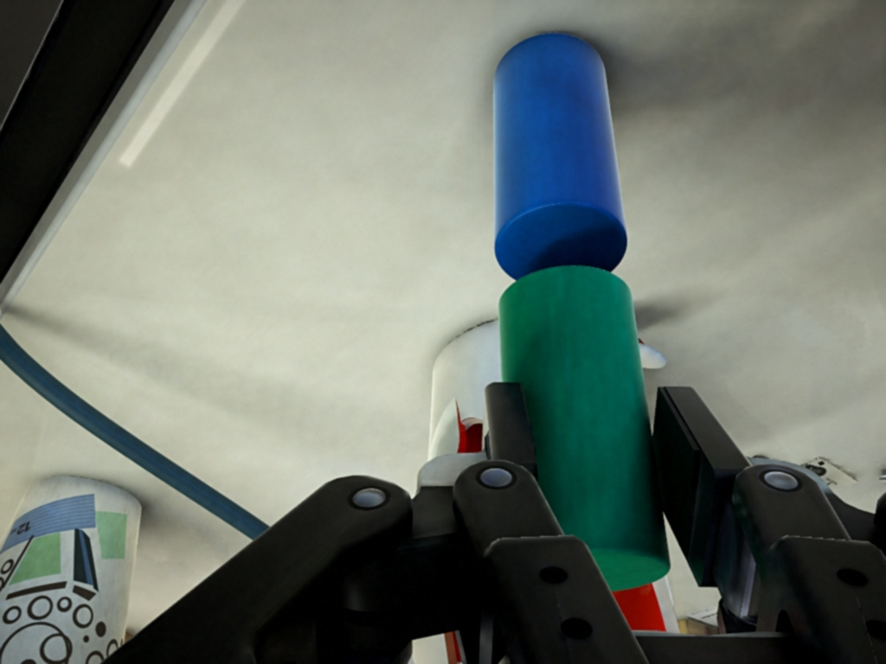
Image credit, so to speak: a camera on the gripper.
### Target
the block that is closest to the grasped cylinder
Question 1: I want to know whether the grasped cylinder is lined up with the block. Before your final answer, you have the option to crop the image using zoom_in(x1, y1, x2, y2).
zoom_in(240, 90, 750, 600)
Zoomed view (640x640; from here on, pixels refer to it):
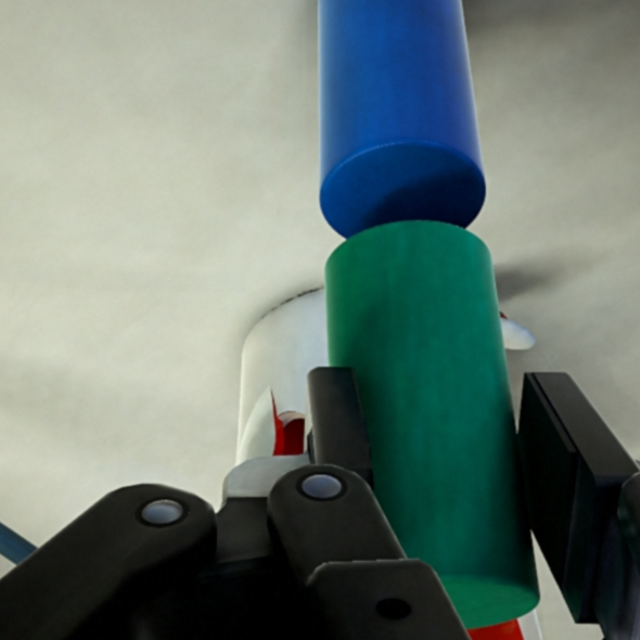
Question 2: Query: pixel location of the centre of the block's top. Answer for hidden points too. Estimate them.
[402, 201]
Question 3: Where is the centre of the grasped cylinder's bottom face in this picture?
[406, 266]
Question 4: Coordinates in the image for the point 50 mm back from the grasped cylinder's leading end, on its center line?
[432, 539]
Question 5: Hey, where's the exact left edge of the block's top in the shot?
[319, 208]
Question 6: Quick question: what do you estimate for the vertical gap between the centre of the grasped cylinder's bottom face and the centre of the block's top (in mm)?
9.8 mm
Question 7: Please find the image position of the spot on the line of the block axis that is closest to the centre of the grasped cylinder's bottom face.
[405, 243]
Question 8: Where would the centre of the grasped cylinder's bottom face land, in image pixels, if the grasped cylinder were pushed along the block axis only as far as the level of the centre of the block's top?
[404, 224]
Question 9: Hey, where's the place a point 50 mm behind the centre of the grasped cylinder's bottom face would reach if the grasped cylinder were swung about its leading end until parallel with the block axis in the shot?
[424, 527]
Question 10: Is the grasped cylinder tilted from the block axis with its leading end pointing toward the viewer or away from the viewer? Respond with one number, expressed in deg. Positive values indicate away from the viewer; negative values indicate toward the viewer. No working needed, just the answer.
-6
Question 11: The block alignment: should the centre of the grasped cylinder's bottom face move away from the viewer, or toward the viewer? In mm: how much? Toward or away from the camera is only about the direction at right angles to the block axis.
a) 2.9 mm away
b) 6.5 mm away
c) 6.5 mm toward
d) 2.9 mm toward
c
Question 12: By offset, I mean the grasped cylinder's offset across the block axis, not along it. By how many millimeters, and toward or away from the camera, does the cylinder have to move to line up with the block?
6.5 mm toward the camera.
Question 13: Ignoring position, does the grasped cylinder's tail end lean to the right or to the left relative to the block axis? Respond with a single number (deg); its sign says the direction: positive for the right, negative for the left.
1
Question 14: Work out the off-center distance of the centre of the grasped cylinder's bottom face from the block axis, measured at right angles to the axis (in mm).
6.5 mm
